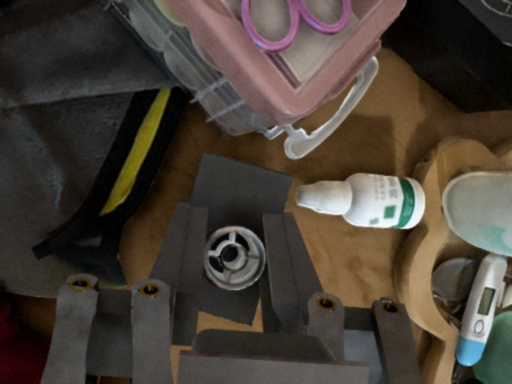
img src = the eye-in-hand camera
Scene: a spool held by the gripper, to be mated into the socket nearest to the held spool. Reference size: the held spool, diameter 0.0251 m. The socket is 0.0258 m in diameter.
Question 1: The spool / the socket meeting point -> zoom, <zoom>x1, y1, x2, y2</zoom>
<zoom>160, 190, 300, 330</zoom>
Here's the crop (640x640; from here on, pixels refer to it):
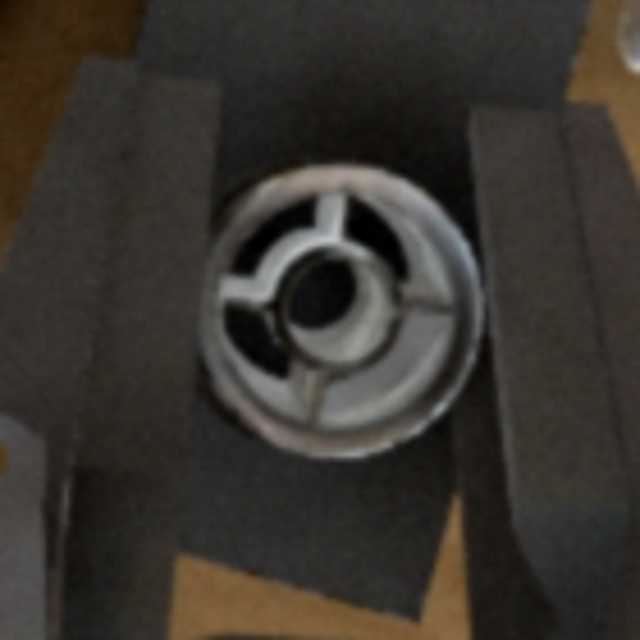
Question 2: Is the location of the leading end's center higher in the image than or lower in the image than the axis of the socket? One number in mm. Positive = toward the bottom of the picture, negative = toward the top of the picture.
-4.0
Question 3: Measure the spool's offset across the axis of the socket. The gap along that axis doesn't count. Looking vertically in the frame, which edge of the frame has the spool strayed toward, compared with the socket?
The top edge
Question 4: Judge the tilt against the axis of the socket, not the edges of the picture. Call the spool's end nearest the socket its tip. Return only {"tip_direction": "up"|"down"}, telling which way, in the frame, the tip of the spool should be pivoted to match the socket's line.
{"tip_direction": "up"}
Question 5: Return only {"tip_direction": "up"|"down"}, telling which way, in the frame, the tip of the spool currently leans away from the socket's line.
{"tip_direction": "down"}
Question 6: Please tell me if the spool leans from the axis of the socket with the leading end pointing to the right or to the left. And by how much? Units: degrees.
Left, 10.1 degrees
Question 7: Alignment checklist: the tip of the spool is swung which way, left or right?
left
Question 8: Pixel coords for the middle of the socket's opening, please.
x=303, y=320
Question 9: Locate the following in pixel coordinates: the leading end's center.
x=312, y=285
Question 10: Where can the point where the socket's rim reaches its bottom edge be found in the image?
x=303, y=449
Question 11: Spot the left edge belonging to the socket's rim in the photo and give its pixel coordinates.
x=175, y=319
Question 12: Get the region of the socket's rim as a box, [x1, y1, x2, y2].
[175, 191, 431, 449]
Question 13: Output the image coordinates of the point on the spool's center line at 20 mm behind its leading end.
x=327, y=299
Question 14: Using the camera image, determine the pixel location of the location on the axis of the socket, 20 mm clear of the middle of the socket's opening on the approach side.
x=278, y=346
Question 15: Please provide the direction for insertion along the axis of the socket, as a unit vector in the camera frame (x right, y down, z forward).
[0.06, 0.02, 1.00]
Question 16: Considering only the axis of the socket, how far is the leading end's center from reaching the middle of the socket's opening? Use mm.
Unclear from nearly end-on: about 0 to 10 mm. A side view would settle it.
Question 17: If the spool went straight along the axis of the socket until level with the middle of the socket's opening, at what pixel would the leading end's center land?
x=318, y=280
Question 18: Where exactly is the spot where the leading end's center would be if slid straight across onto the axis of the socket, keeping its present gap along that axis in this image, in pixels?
x=297, y=326
